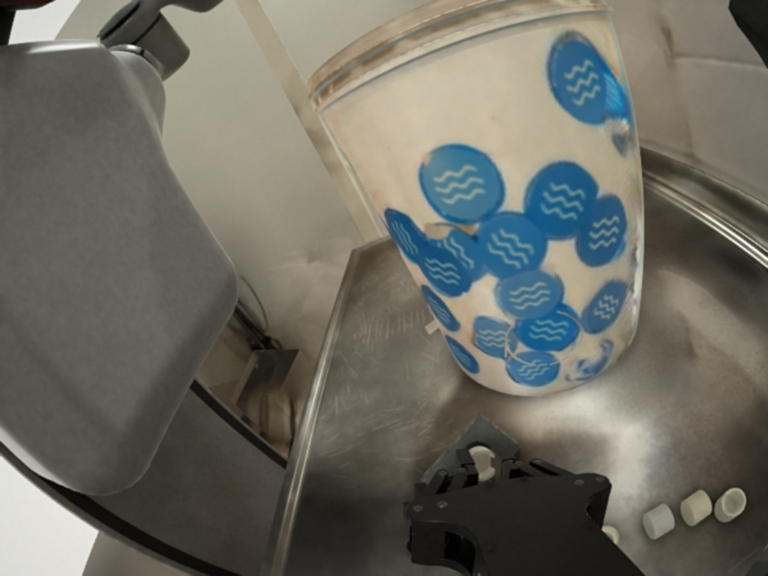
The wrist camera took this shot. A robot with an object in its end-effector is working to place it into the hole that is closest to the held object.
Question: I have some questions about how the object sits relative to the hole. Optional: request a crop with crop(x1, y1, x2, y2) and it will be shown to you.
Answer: crop(430, 400, 530, 500)
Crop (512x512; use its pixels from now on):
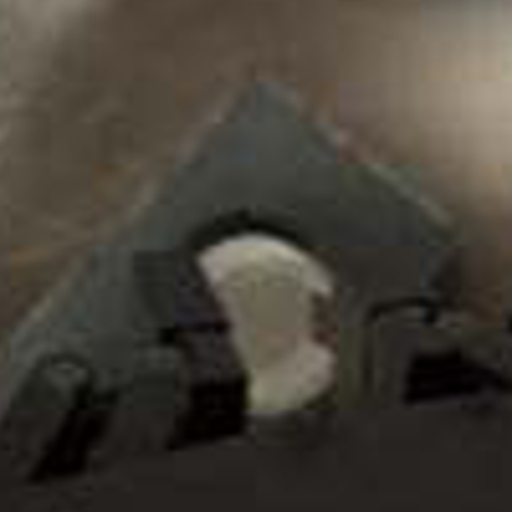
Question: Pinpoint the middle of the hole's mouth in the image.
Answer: (239, 283)
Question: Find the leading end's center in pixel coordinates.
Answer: (244, 310)
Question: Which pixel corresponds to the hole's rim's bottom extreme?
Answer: (237, 354)
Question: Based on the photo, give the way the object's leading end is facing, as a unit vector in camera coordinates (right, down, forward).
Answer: [0.05, 0.30, 0.95]
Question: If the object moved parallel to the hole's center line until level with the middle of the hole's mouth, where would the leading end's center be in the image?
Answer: (240, 281)
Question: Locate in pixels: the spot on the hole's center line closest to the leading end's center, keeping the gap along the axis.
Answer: (243, 312)
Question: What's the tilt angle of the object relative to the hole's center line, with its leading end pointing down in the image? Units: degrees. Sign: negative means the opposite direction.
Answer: +3
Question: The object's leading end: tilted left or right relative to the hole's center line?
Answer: Left
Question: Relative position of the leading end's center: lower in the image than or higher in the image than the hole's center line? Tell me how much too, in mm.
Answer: 0.3 mm higher
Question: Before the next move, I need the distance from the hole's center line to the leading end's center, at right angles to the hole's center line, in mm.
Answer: 0.3
